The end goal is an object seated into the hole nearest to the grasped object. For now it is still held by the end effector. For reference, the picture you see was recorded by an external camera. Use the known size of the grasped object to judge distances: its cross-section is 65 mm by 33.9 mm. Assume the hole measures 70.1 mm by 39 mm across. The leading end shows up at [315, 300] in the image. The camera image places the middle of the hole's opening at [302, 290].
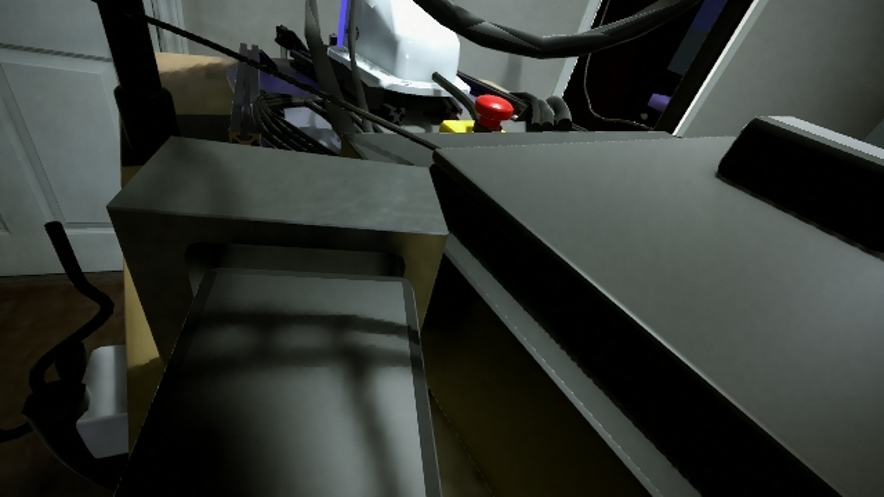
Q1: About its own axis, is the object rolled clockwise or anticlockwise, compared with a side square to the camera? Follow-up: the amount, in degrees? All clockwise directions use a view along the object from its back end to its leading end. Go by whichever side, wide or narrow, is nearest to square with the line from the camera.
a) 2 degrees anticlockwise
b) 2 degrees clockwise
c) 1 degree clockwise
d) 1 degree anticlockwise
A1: a
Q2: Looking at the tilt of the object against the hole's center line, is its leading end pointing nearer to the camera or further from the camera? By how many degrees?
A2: 4 degrees nearer
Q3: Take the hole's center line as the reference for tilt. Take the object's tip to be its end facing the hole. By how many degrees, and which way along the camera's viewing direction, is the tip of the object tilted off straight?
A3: 4° toward the camera
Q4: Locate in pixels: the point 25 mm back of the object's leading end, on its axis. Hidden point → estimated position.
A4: [308, 363]
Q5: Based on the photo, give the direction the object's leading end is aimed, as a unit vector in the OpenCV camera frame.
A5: [-0.16, -0.67, 0.72]
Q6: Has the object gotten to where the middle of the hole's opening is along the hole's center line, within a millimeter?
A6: No
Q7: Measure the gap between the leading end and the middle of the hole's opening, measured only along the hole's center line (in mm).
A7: 5.0
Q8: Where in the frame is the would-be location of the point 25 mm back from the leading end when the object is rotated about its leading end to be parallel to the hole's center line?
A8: [308, 360]
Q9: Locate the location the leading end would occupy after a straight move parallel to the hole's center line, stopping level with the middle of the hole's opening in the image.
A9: [316, 290]
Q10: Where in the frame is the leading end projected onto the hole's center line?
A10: [301, 300]
